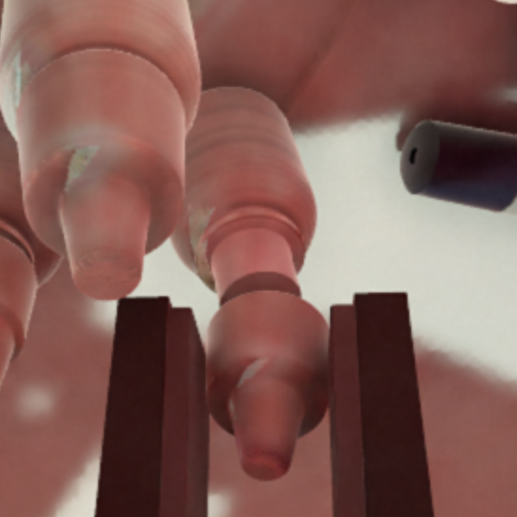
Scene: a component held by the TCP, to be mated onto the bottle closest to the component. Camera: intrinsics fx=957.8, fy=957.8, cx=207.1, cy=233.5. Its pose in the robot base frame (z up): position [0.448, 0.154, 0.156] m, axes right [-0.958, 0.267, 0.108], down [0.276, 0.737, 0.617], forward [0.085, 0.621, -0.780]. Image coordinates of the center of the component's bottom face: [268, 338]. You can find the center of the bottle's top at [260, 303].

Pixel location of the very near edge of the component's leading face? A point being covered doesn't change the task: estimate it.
[258, 288]
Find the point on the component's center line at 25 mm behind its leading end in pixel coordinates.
[265, 462]
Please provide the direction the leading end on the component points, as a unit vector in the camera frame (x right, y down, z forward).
[0.07, -0.56, 0.83]
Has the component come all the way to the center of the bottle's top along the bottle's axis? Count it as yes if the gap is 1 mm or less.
no
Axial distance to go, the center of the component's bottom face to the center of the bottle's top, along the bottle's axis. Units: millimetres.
6 mm
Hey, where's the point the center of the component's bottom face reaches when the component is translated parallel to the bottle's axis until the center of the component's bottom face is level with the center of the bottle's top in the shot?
[263, 313]
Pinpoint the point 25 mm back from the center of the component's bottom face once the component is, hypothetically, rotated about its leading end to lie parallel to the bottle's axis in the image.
[298, 471]
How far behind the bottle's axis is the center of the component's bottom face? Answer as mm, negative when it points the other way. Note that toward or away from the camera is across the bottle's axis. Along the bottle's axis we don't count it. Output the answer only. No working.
2
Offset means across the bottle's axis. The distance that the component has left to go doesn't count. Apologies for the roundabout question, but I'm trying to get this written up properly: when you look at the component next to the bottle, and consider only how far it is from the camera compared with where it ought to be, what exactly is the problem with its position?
It's too far from the camera
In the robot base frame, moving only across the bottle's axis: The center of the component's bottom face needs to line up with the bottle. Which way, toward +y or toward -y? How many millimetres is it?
-y, 2 mm
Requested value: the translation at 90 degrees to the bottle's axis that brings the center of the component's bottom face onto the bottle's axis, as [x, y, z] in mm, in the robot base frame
[-0.2, -2.2, 0.0]
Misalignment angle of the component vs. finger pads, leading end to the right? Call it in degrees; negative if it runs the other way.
0
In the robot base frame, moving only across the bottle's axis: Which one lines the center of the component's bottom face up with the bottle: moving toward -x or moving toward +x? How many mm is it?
0 mm
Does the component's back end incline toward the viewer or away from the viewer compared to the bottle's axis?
toward
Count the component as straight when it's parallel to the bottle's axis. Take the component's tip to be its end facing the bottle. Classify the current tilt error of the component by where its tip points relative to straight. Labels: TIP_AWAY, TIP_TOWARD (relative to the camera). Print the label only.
TIP_AWAY
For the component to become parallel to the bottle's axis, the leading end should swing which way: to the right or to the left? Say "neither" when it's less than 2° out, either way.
left
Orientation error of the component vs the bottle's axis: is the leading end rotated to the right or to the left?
right
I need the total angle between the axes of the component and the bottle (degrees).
11°
